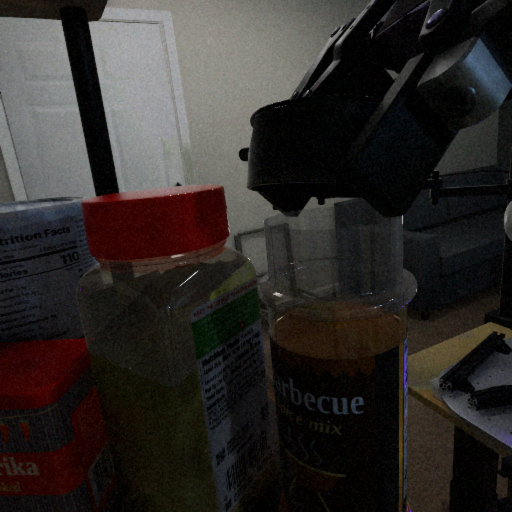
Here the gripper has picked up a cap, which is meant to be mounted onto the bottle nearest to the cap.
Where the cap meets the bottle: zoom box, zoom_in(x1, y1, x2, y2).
zoom_in(230, 110, 480, 360)
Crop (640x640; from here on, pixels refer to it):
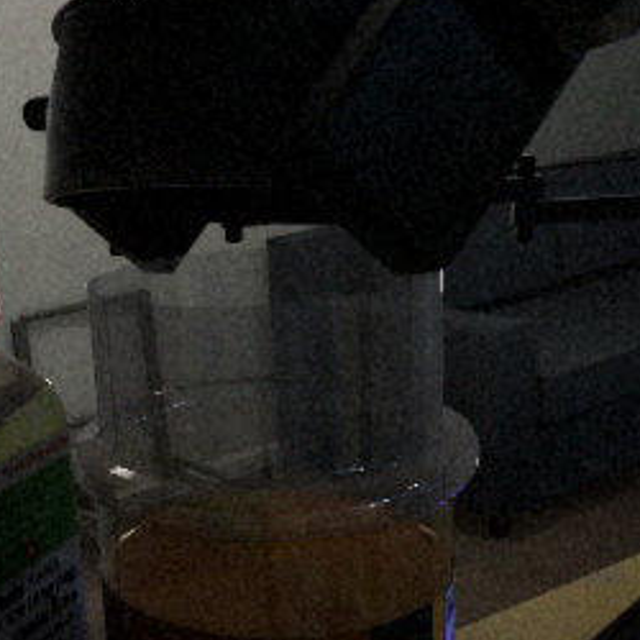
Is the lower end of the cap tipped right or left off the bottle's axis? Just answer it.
left
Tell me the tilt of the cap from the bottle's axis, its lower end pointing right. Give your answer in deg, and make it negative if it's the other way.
-6
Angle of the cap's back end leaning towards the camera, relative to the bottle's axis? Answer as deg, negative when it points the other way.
-11
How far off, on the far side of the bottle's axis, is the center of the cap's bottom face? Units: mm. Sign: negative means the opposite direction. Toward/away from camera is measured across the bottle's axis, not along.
0.1
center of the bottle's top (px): (265, 421)
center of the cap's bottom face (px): (253, 208)
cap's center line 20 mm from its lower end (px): (261, 51)
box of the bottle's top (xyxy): [78, 372, 466, 492]
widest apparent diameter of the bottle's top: 389 px
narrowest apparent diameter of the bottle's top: 120 px
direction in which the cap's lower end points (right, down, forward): [-0.04, 1.00, 0.09]
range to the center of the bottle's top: 13.7 cm
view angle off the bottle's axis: 72 deg
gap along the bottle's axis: 29.0 mm
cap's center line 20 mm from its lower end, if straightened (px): (246, 47)
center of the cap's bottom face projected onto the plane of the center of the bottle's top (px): (262, 421)
